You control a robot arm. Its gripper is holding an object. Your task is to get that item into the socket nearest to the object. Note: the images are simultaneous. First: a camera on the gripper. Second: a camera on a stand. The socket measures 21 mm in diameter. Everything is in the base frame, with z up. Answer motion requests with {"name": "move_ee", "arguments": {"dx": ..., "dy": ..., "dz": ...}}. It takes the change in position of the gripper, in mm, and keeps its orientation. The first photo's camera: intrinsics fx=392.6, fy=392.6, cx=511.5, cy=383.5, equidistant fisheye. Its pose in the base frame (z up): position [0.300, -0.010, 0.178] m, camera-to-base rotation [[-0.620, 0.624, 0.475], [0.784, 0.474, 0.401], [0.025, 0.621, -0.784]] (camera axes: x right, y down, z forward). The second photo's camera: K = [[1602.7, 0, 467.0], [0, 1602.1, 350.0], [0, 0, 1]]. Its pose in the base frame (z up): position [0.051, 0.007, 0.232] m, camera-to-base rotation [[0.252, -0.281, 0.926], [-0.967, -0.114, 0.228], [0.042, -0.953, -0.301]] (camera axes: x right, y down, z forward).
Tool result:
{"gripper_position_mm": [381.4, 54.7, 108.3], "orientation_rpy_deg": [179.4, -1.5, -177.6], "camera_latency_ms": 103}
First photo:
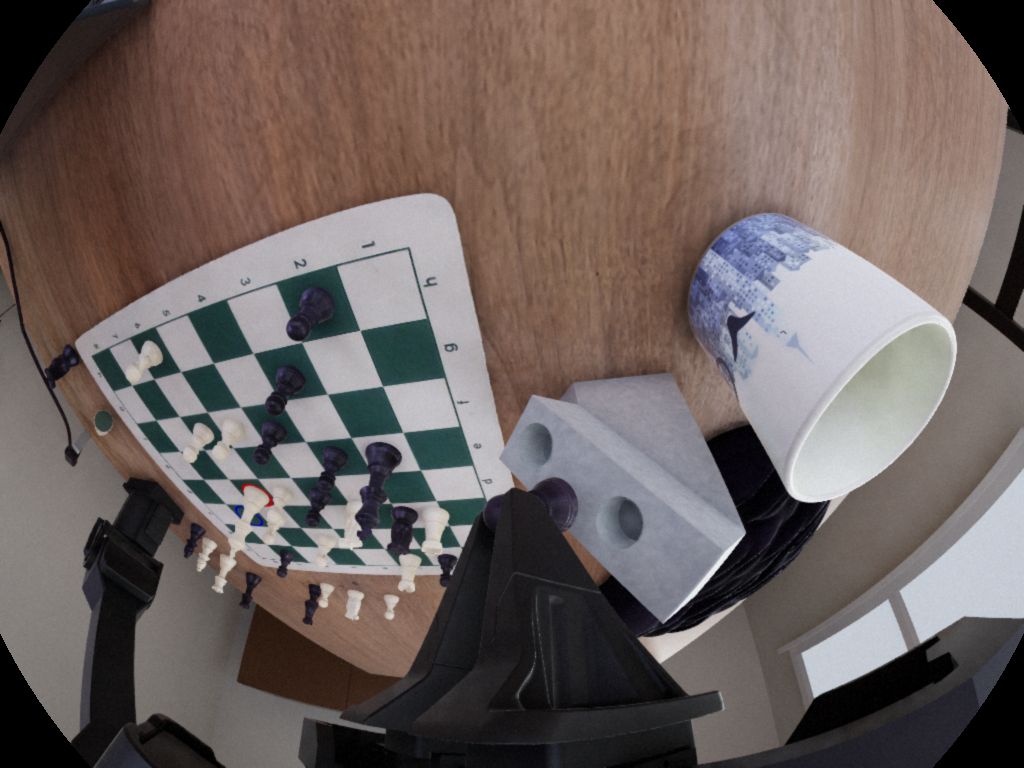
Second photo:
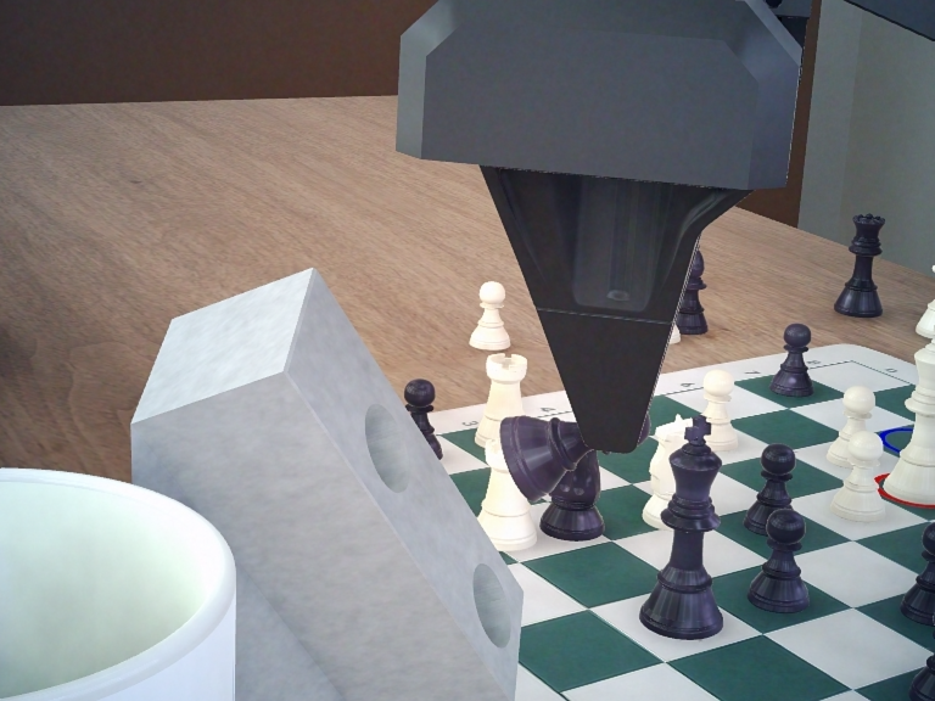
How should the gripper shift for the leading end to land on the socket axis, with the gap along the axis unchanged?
{"name": "move_ee", "arguments": {"dx": -5.0, "dy": 5.5, "dz": 11.7}}
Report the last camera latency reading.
103 ms
